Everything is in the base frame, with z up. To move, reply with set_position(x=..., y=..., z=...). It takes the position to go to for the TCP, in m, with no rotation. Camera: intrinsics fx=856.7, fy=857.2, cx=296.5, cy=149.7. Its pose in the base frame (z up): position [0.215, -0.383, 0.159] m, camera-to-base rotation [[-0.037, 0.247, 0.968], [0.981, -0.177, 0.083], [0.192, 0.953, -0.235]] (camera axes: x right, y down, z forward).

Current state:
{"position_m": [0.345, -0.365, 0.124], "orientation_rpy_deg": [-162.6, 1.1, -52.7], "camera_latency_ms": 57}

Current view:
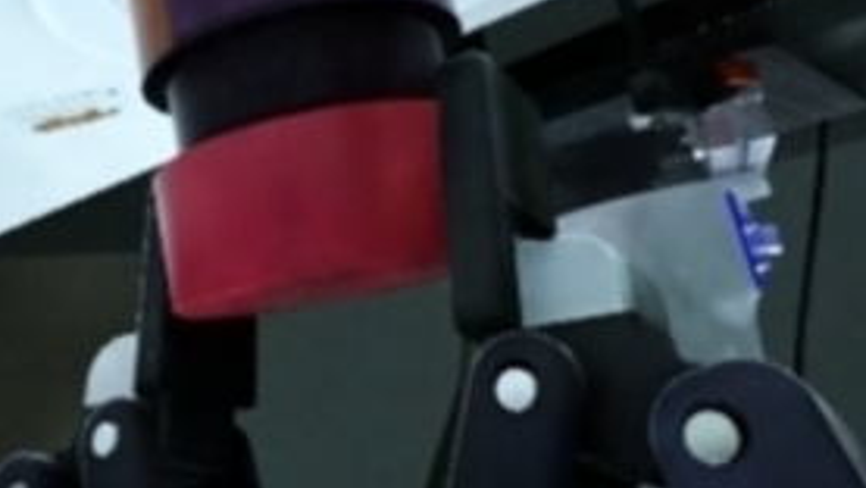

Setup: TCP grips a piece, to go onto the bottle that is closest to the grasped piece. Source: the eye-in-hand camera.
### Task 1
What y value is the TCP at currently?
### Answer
-0.365 m

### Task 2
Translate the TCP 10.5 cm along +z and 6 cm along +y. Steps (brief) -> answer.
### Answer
Now at [0.345, -0.365, 0.124]
Move by [0.000, 0.060, 0.105]
x: 0.345 + 0.000 = 0.345
y: -0.365 + 0.060 = -0.305
z: 0.124 + 0.105 = 0.229
Final answer: set_position(x=0.345, y=-0.305, z=0.229)
